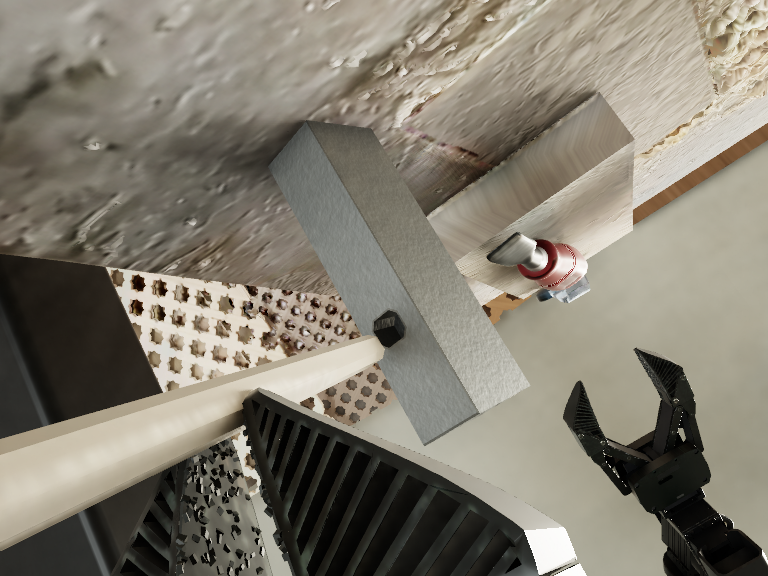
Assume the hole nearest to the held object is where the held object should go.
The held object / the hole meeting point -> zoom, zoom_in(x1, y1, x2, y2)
zoom_in(260, 250, 450, 440)
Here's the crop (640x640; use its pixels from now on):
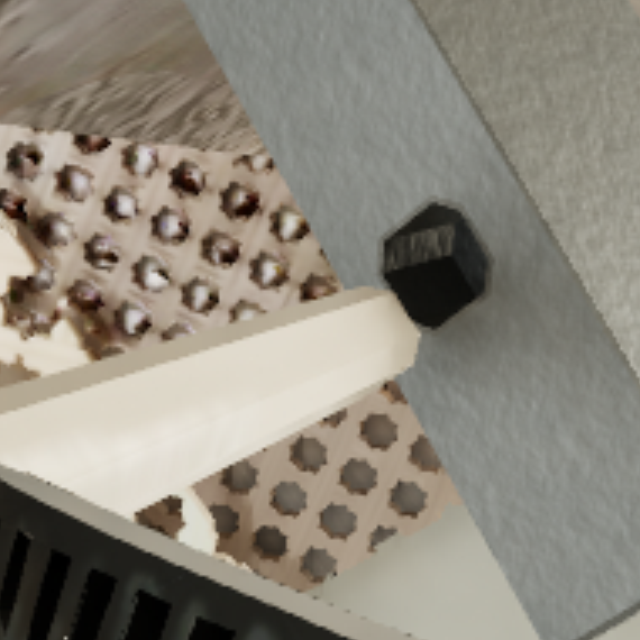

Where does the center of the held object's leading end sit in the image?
[361, 343]

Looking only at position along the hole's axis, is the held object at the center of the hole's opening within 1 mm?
No

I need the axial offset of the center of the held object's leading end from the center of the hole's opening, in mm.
14 mm

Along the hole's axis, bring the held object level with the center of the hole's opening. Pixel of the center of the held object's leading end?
[450, 315]

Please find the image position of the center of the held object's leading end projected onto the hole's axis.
[343, 291]

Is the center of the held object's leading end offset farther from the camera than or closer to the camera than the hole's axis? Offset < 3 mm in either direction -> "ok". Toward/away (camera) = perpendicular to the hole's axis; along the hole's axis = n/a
ok

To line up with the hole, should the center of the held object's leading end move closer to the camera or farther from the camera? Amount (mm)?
0 mm

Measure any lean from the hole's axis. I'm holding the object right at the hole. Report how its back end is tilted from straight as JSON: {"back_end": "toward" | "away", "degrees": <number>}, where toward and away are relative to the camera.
{"back_end": "toward", "degrees": 26}

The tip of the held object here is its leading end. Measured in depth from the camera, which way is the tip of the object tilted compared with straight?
Away from the camera
